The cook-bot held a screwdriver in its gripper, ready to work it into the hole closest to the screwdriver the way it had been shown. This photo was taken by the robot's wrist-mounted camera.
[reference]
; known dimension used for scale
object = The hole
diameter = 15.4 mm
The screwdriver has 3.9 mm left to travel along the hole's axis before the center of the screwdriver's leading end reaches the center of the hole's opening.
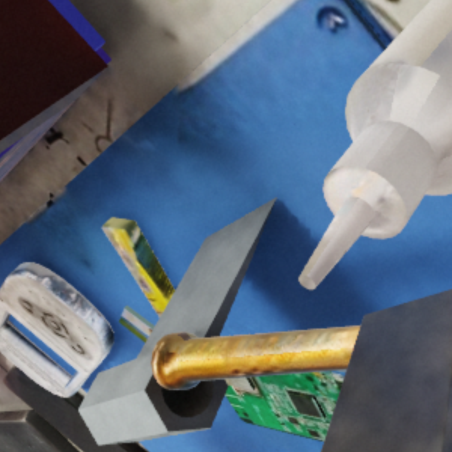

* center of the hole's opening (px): [188, 388]
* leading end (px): [170, 361]
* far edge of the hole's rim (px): [212, 380]
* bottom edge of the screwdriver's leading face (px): [174, 389]
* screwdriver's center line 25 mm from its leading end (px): [236, 356]
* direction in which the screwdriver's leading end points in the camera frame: [-0.80, 0.18, 0.58]
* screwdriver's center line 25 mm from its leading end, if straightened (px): [215, 346]
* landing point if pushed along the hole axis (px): [164, 363]
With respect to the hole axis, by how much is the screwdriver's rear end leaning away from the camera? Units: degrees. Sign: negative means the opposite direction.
13
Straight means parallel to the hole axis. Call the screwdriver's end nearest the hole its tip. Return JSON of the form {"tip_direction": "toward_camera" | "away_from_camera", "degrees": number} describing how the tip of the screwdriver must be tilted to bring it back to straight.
{"tip_direction": "away_from_camera", "degrees": 13}
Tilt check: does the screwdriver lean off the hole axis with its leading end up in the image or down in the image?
up
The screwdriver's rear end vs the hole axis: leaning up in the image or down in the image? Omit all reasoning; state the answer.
down
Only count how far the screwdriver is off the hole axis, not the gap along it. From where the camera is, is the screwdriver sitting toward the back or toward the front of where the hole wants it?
front
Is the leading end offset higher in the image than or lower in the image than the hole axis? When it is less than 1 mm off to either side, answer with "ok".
higher
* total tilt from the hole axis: 16 degrees
